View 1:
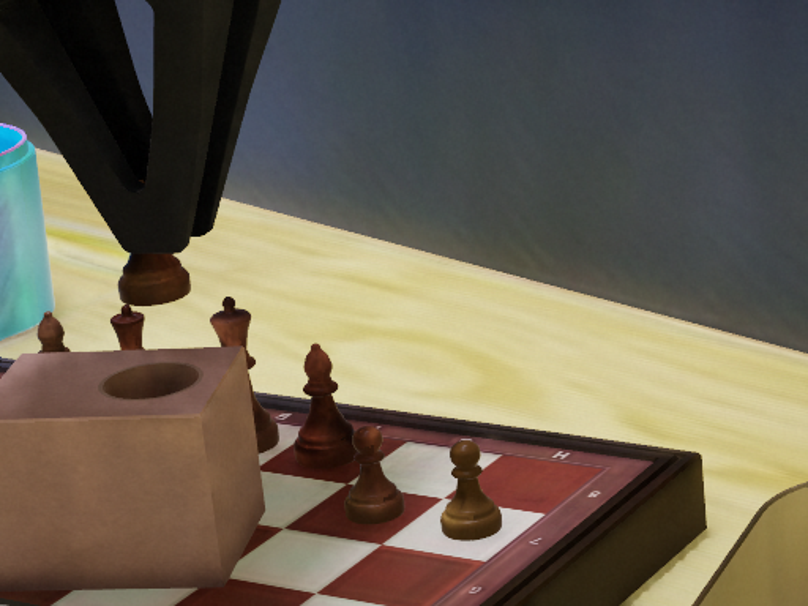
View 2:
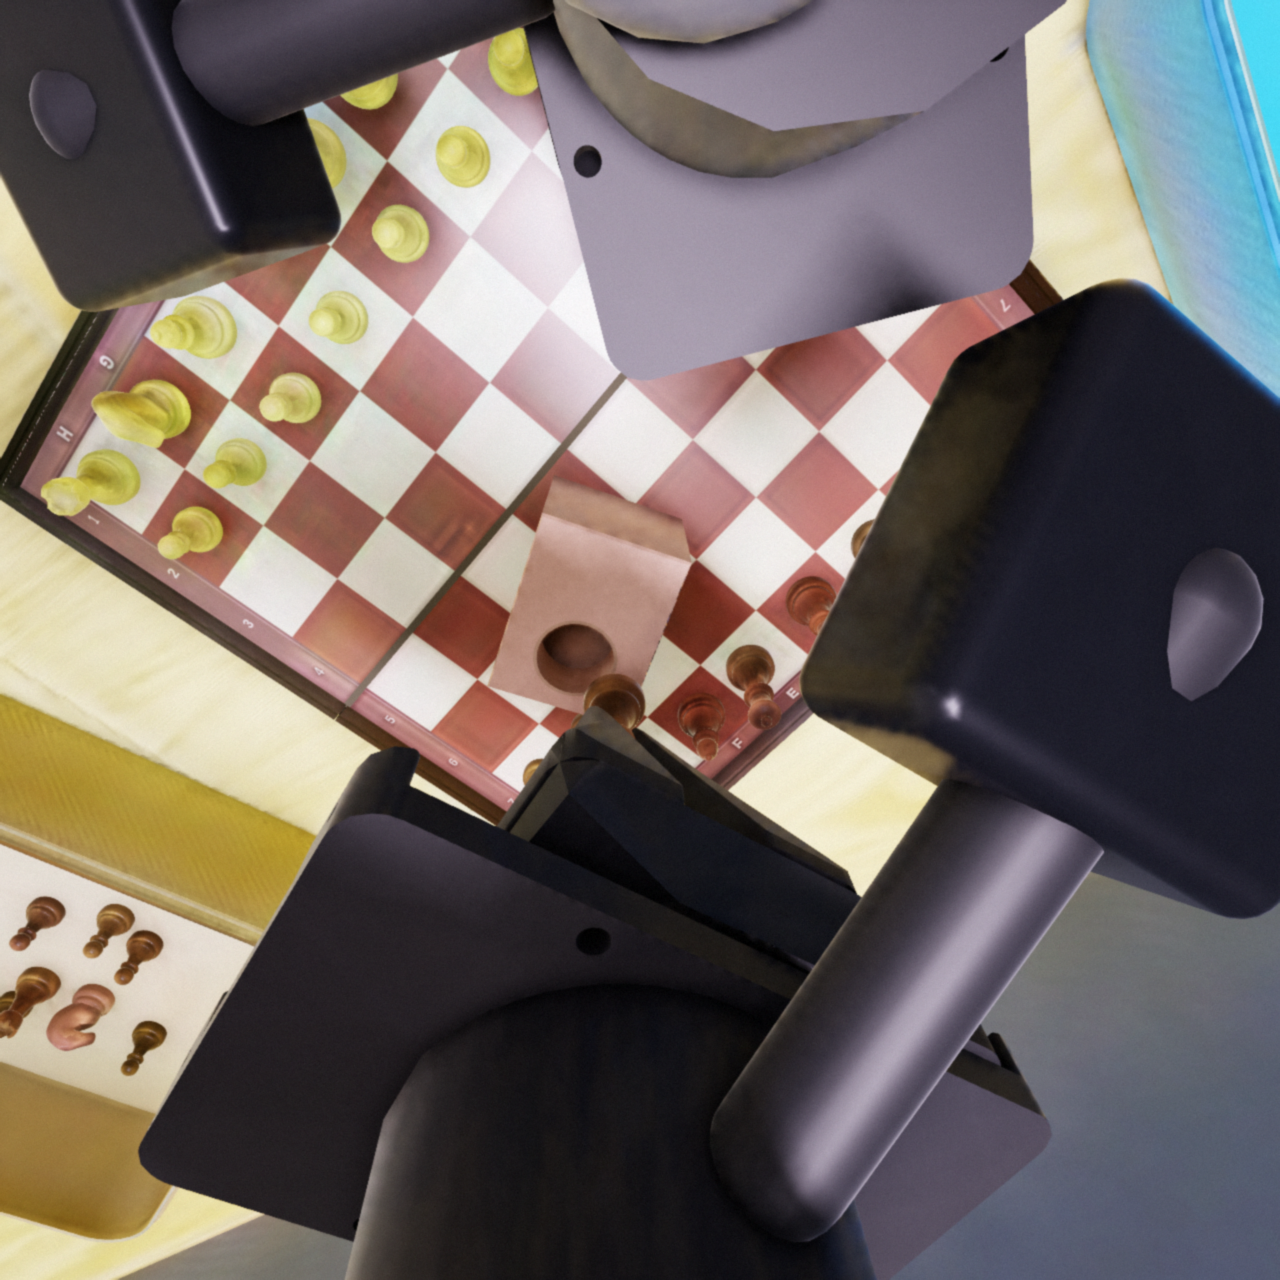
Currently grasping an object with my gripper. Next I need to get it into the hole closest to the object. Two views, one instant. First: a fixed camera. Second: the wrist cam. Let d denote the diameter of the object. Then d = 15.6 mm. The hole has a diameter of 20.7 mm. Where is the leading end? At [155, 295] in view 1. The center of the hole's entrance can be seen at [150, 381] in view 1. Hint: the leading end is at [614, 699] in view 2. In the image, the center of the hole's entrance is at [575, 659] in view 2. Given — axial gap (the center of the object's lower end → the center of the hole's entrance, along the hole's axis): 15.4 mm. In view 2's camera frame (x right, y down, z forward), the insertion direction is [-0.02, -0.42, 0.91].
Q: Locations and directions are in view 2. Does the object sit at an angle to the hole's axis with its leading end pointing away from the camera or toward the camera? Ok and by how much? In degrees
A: 0 degrees
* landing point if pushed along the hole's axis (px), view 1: [164, 361]
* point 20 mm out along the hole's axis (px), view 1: [138, 292]
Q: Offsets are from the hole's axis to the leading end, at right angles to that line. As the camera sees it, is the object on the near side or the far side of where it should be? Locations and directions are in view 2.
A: the far side
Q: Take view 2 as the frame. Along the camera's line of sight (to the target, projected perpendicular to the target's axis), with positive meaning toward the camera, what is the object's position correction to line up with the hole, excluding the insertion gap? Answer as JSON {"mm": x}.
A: {"mm": 3}
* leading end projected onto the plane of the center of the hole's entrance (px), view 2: [614, 672]
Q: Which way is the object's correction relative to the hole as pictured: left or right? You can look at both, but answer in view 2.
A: Left
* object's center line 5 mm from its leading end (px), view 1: [152, 272]
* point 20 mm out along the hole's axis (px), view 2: [570, 695]
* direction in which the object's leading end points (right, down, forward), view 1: [0.11, 0.94, 0.31]
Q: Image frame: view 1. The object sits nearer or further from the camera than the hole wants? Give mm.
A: Further, 11 mm.
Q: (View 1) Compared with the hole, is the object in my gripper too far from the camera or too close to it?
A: It's too far from the camera.
